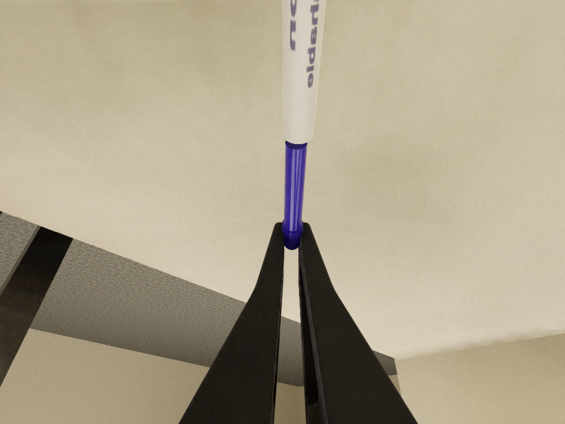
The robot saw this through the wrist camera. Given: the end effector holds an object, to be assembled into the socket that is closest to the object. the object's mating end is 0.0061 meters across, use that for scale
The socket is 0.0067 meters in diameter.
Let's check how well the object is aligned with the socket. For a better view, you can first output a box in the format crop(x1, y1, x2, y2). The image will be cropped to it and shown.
crop(200, 100, 330, 230)
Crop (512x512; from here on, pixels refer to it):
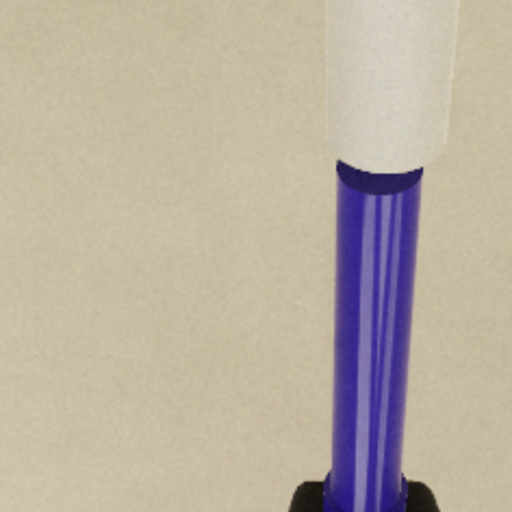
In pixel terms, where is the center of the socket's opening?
[386, 133]
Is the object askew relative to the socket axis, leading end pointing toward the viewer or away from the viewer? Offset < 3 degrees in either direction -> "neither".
neither
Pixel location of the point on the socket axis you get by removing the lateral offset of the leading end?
[384, 160]
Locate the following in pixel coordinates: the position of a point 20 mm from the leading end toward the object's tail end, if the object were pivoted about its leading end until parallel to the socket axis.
[371, 360]
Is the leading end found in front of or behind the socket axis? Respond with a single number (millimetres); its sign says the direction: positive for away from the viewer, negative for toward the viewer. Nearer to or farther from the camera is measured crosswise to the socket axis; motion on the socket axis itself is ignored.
-0.7
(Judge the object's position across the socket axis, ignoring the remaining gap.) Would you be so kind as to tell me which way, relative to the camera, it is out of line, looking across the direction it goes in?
Toward the camera
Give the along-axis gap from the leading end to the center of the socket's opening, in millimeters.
2.3 mm
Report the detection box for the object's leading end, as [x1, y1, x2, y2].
[336, 140, 423, 195]
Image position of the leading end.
[379, 167]
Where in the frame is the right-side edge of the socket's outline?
[436, 135]
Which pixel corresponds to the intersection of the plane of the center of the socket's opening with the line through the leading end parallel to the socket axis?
[380, 140]
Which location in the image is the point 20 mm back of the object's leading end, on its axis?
[371, 365]
